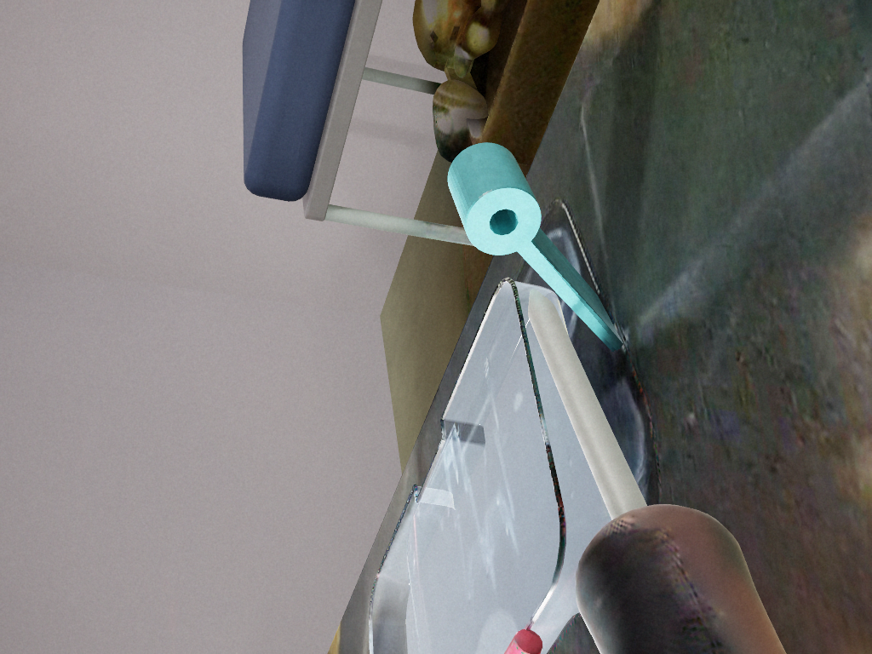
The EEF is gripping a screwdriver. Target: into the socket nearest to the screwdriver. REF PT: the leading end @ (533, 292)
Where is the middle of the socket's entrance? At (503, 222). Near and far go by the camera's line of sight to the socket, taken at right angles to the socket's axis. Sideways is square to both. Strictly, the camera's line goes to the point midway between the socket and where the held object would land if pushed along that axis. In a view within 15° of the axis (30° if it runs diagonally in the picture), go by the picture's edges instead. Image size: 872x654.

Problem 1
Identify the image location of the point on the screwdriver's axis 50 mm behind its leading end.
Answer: (595, 441)
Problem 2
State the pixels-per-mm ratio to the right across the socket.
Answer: 4.5
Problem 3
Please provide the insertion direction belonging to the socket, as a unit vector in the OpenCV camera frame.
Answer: [-0.16, -0.57, 0.81]
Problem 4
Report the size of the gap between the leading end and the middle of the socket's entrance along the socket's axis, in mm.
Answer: 29 mm
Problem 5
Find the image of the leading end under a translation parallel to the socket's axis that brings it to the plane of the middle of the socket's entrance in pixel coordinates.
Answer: (502, 221)
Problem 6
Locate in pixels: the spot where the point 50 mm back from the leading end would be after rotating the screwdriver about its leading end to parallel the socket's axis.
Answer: (607, 459)
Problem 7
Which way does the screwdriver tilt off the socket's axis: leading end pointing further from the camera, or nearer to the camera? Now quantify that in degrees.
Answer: Further, 5 degrees
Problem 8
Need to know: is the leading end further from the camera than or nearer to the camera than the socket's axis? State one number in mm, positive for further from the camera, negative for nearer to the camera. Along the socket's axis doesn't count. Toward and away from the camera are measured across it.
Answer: 0
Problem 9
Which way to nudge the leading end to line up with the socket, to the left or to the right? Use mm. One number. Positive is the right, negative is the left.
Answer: 0
